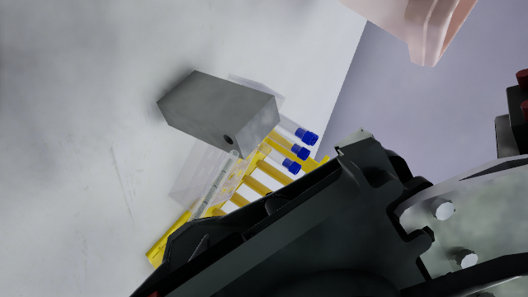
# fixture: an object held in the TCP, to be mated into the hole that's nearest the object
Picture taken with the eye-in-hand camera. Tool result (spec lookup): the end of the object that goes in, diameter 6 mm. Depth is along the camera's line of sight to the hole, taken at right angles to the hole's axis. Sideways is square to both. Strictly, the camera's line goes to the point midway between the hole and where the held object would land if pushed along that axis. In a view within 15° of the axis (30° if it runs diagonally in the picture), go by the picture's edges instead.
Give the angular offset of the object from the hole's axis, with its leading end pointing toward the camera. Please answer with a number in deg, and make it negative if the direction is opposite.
-19

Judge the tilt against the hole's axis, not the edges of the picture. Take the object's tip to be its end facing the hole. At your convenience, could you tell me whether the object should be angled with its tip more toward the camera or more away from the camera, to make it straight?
Toward

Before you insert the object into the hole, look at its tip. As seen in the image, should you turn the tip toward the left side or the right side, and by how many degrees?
The right side, 9 degrees

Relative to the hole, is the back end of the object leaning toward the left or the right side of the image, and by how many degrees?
Toward the right side, 9 degrees

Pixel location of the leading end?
[235, 152]

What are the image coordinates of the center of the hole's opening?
[228, 139]

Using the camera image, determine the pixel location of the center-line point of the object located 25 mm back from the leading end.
[219, 178]

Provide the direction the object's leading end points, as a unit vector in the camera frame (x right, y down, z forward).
[0.33, -0.63, 0.71]

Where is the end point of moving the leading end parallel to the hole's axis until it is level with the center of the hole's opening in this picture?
[238, 149]

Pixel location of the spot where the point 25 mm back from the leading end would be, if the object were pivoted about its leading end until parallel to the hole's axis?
[209, 179]
